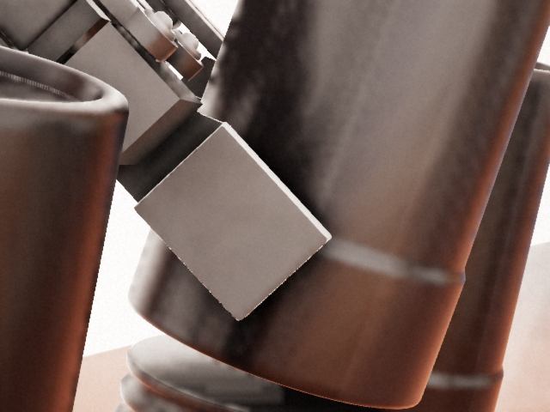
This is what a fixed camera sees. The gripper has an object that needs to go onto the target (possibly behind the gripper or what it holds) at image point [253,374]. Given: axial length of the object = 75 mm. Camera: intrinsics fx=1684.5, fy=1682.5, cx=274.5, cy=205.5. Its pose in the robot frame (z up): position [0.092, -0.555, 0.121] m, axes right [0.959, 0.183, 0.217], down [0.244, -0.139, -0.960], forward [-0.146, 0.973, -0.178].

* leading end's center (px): (273, 348)
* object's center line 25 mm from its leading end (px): (333, 179)
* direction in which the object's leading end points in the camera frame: [-0.33, 0.94, 0.12]
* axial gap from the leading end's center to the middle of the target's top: 3.8 mm
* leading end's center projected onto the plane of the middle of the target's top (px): (267, 373)

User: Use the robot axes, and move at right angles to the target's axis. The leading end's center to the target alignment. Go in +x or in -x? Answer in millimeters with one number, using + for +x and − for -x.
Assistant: -1.6

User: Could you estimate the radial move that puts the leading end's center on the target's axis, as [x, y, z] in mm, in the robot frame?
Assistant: [-1.6, -2.1, 0.0]

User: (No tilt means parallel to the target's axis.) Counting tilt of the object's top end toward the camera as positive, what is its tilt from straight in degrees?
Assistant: -3°

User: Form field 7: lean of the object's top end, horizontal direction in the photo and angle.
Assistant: Right, 7°

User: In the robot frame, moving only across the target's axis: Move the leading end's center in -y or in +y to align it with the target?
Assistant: -y

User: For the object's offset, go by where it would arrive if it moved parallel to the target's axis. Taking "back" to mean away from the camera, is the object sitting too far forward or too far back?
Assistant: too far back
